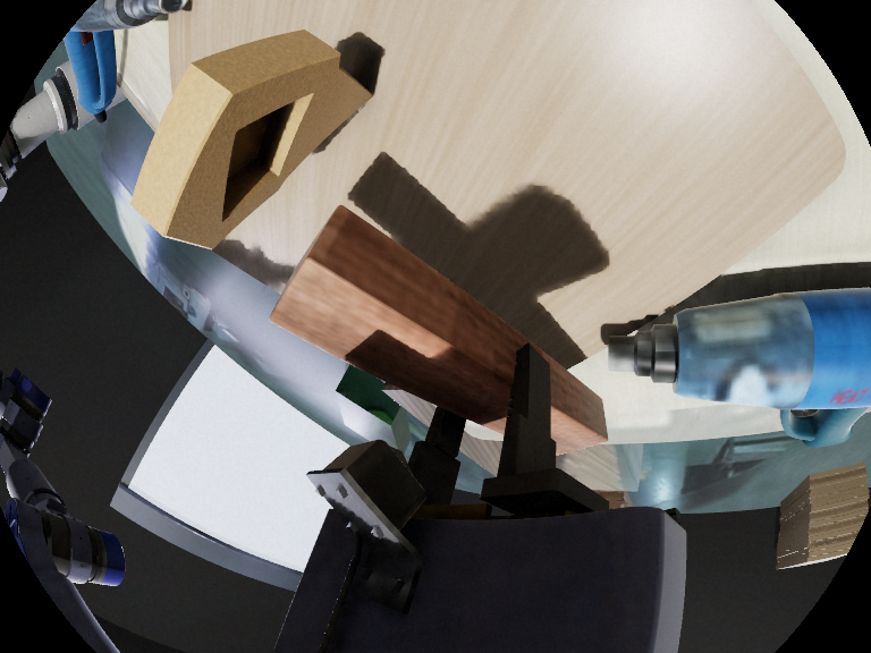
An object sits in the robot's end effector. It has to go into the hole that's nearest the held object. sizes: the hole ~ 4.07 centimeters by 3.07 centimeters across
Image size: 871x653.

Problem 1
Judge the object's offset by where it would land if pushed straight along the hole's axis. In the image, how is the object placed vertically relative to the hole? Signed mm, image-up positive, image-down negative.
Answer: -18.1 mm

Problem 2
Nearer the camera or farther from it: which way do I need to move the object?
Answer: Nearer the camera.

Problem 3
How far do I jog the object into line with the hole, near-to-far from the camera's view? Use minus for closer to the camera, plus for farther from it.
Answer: -16.0 mm

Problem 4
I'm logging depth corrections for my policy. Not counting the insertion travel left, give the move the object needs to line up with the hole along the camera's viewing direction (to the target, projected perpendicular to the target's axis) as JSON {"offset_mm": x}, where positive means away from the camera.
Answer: {"offset_mm": -16.0}

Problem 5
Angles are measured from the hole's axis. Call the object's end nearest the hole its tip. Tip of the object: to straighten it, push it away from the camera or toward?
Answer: Away

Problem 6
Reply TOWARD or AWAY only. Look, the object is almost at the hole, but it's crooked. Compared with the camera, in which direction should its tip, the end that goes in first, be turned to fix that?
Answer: AWAY

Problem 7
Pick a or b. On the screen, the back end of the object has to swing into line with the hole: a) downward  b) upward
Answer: a
